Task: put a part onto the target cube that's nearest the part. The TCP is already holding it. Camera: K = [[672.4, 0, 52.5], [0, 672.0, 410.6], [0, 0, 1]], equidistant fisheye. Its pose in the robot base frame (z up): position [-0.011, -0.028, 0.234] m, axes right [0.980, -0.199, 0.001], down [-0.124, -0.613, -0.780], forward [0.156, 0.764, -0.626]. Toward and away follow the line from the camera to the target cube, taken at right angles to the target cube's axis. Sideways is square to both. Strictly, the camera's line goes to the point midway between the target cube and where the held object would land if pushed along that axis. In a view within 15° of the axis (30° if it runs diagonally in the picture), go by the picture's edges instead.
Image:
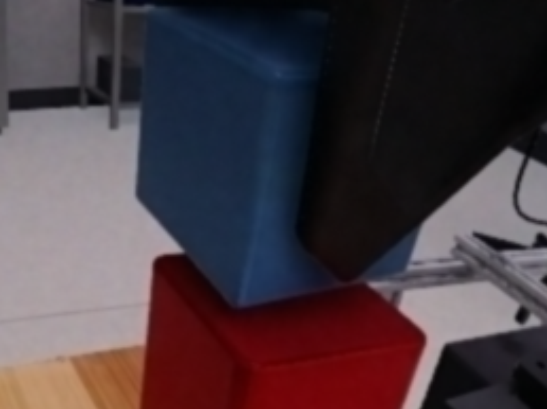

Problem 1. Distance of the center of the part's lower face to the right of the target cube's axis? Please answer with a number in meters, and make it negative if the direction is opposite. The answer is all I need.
-0.0042
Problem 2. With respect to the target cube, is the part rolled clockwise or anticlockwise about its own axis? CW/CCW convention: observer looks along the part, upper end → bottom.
Anticlockwise
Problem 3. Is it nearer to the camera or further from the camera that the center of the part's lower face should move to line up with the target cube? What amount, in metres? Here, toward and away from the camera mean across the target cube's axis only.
Nearer, 0.0077 m
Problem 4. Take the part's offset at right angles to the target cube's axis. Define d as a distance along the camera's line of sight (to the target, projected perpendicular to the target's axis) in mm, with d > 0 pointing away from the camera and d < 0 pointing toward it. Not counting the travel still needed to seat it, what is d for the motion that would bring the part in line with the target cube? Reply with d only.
-7.7
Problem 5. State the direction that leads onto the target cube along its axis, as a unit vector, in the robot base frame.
[0.00, 0.00, -1.00]
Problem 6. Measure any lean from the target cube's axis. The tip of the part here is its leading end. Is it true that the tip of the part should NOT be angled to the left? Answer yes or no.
yes
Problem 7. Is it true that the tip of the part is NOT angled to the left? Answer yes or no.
no
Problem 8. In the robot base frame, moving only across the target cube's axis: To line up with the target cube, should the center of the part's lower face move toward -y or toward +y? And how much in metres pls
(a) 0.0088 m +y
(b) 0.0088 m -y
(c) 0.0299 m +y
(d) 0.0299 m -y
b
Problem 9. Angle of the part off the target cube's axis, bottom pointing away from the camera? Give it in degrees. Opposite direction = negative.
+8
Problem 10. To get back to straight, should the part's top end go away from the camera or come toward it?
Away
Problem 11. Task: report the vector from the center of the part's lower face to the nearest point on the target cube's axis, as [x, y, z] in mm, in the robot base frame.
[-0.6, -8.8, 0.0]
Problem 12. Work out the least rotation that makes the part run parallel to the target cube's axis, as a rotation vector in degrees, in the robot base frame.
[-8, 2, 0]
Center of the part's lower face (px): (268, 234)
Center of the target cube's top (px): (288, 292)
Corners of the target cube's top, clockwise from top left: (145, 253), (315, 239), (437, 339), (247, 370)
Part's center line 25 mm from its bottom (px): (299, 65)
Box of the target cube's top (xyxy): [145, 239, 437, 370]
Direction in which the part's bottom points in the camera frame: [0.01, 0.69, 0.73]
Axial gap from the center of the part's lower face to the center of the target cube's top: 0.0045 m
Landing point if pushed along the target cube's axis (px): (263, 262)
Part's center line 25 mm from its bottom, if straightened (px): (293, 59)
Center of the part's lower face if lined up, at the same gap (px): (294, 262)
